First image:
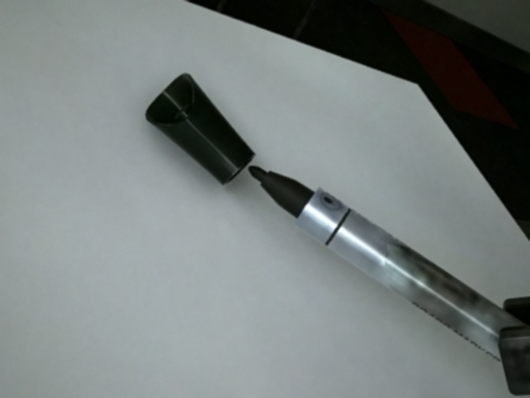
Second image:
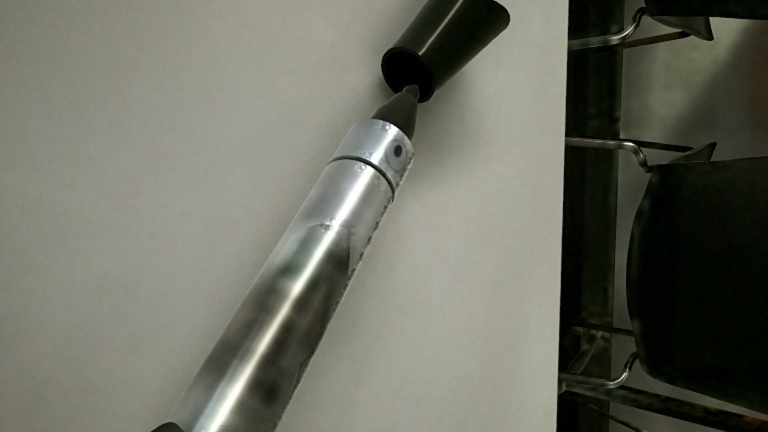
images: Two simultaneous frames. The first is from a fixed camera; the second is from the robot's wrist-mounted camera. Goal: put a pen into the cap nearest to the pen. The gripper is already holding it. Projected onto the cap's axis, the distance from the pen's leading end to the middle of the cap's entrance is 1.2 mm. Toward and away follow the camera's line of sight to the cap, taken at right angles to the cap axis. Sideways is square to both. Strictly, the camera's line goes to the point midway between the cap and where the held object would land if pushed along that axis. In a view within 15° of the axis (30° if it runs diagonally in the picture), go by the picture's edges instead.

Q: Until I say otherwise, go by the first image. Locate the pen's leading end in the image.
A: (248, 166)
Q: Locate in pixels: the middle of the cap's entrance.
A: (239, 170)
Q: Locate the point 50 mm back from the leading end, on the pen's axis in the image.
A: (371, 249)
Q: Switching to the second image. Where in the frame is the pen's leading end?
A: (415, 86)
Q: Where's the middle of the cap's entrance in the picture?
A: (407, 75)
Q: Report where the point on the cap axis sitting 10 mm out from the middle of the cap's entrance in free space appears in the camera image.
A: (385, 98)
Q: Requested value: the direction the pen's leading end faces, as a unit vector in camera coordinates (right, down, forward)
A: [0.35, -0.69, 0.63]
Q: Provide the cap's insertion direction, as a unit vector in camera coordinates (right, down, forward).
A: [0.54, -0.64, 0.54]
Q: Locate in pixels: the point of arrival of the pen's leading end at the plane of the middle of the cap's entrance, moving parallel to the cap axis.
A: (417, 83)
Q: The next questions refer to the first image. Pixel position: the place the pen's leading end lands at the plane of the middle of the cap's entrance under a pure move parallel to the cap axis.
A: (246, 164)
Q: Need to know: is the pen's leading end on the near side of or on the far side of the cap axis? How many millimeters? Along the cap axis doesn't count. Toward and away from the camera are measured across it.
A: far side, 1 mm
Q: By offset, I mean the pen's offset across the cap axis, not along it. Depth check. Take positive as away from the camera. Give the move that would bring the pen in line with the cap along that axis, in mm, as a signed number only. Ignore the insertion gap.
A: -1
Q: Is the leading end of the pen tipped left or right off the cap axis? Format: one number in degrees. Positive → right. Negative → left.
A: -12.1
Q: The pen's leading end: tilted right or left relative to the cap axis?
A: left
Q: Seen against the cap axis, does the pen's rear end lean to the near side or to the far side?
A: near side
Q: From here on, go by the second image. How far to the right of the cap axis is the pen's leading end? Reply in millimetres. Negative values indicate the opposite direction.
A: +3
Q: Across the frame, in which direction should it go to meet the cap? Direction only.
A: left
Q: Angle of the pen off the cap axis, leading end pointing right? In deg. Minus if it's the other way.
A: -9.3
